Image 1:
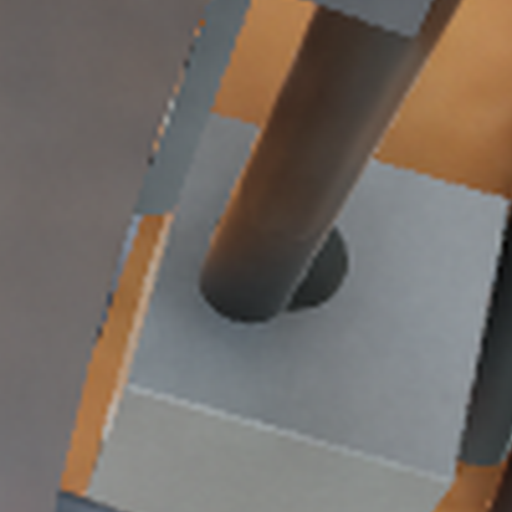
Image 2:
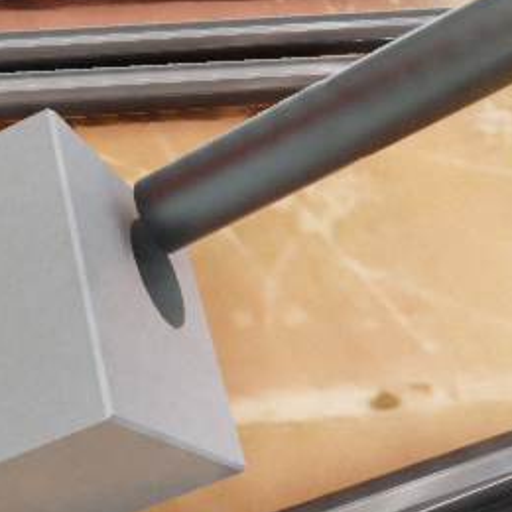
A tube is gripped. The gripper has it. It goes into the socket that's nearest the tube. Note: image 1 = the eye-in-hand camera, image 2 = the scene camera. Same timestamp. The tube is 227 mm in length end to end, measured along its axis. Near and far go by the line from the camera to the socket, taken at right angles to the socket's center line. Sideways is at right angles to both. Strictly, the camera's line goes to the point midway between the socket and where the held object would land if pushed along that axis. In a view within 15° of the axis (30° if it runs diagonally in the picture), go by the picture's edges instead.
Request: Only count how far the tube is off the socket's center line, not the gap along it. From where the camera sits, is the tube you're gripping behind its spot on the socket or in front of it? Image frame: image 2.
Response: In front

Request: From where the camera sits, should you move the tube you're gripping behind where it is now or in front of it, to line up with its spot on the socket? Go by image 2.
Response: Behind

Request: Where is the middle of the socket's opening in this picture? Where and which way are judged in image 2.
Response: (158, 273)

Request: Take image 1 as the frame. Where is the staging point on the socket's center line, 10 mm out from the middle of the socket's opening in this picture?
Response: (297, 213)

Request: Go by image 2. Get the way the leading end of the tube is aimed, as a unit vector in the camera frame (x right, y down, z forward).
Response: [-0.87, 0.41, 0.26]

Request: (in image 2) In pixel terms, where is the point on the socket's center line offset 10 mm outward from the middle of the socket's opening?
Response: (221, 246)

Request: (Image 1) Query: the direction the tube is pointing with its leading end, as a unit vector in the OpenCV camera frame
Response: [-0.10, 0.30, 0.95]

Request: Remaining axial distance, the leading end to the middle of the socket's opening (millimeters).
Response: 4.4 mm

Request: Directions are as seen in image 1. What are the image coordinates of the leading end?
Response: (244, 283)

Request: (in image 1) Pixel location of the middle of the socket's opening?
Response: (279, 252)

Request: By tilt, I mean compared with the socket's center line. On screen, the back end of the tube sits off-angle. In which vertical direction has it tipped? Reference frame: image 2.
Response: Up

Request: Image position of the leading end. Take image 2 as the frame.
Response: (156, 216)

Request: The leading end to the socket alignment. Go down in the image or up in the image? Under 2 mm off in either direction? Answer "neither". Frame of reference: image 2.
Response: down

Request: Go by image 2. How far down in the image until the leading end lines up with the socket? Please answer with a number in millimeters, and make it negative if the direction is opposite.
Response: 7.3

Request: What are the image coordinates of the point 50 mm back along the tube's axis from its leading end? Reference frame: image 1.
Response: (332, 110)

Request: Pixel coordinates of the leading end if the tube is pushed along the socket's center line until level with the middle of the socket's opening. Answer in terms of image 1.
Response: (237, 299)

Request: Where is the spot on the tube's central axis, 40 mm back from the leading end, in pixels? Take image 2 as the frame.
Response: (431, 73)

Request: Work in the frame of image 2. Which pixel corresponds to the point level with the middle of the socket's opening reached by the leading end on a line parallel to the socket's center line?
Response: (127, 229)

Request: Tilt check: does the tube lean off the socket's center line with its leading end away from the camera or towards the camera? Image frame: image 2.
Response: away

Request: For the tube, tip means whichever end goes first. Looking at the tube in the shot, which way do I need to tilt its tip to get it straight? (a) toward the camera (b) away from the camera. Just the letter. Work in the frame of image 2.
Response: a
